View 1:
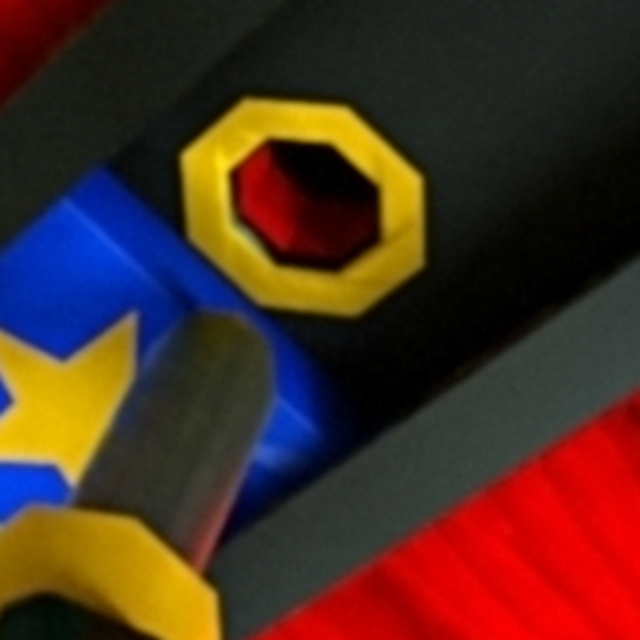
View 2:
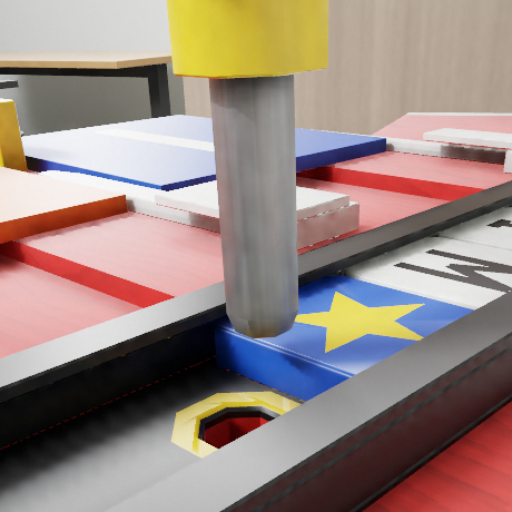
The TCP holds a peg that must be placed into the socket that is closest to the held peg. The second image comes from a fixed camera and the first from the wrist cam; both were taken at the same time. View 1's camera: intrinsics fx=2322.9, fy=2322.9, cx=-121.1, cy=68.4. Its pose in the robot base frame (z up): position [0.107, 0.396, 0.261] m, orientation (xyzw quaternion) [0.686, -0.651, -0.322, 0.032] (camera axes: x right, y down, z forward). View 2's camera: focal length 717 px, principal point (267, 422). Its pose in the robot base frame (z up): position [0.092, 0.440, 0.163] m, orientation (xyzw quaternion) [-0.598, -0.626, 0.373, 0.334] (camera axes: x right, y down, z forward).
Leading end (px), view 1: (225, 350)
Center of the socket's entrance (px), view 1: (301, 209)
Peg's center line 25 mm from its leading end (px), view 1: (119, 562)
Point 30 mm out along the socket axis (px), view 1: (182, 447)
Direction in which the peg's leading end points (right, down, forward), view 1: [0.39, -0.44, 0.81]
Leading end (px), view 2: (263, 327)
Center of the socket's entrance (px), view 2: (243, 424)
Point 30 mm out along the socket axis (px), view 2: (230, 185)
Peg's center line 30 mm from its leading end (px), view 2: (251, 69)
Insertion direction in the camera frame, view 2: [0.03, 0.87, 0.50]
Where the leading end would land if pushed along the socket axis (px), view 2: (265, 402)
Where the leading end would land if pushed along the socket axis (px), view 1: (265, 270)

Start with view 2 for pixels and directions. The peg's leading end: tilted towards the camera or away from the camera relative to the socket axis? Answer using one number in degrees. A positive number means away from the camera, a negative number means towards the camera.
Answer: +1

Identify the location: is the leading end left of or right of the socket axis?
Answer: Right

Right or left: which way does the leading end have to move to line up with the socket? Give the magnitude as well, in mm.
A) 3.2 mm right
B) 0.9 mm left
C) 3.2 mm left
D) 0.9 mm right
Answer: C

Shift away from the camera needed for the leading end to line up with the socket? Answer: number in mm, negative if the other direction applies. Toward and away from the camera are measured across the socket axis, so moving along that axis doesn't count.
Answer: -5.7

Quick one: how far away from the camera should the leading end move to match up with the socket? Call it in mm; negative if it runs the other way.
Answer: -5.7
